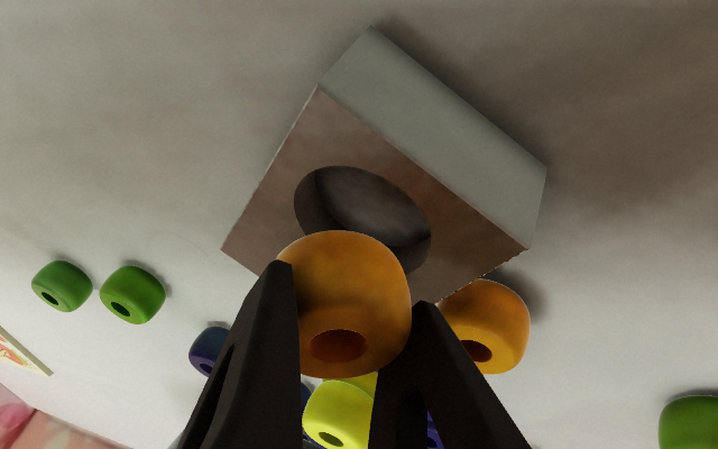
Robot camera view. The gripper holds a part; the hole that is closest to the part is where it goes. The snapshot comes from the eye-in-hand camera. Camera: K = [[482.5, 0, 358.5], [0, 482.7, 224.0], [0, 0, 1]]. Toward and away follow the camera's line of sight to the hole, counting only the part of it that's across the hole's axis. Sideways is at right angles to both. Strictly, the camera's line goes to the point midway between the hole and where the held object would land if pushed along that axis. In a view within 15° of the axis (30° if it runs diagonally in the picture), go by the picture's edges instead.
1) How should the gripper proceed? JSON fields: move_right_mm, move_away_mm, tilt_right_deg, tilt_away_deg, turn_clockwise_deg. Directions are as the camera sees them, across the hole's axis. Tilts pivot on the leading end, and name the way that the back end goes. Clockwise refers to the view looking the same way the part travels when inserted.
{"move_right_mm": -0.2, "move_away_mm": 0.4, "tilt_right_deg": -23, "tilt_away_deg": 12, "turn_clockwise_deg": 0}

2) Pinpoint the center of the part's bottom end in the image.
[335, 270]

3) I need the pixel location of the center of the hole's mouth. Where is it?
[359, 226]

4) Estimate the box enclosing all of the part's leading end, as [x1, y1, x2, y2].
[273, 225, 397, 308]

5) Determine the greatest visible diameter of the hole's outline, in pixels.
148 px

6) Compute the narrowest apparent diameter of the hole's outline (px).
96 px

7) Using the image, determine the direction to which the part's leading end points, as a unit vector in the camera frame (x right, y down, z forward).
[-0.06, -0.68, 0.73]

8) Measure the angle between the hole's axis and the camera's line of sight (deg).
50°

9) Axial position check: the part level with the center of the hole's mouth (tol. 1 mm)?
no

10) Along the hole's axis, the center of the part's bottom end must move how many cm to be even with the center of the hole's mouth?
1.40 cm

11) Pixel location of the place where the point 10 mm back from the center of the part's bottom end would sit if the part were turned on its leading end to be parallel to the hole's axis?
[314, 307]

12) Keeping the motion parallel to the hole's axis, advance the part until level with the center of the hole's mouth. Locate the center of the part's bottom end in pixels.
[360, 225]
